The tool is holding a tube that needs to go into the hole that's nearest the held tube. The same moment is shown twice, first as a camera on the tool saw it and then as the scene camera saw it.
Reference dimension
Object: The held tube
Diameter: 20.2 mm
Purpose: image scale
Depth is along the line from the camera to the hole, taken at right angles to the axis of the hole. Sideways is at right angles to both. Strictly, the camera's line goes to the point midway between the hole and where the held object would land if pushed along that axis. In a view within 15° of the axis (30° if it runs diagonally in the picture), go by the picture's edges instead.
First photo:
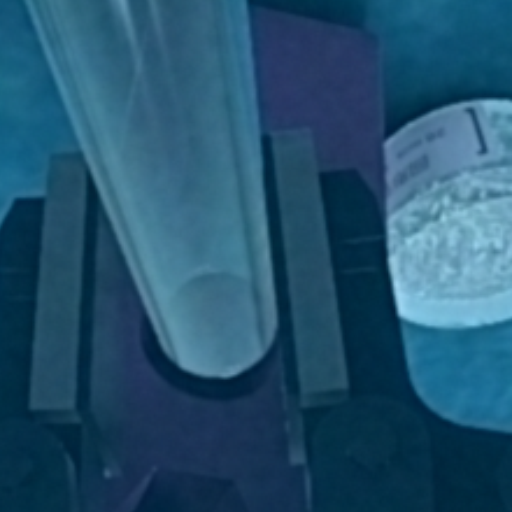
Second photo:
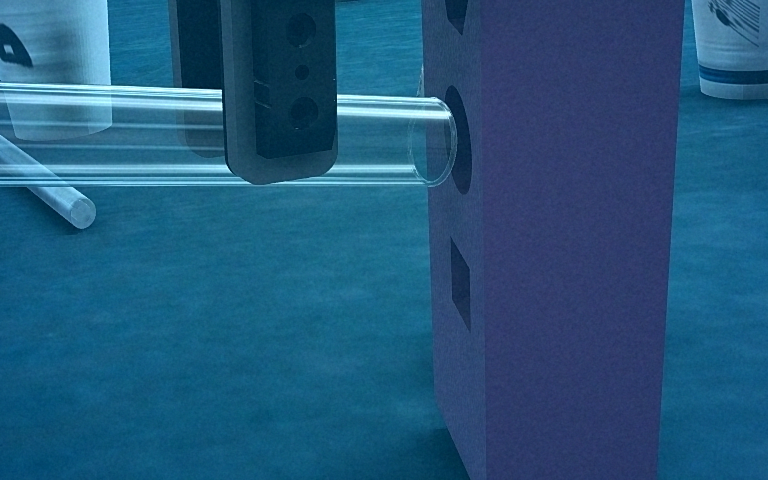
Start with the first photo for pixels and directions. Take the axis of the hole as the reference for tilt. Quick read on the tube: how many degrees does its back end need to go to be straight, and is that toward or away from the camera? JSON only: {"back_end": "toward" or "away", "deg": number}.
{"back_end": "away", "deg": 19}
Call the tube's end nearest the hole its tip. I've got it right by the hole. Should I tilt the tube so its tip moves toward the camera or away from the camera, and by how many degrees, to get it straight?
Tip toward the camera, 19°
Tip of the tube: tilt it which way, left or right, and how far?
12° to the left
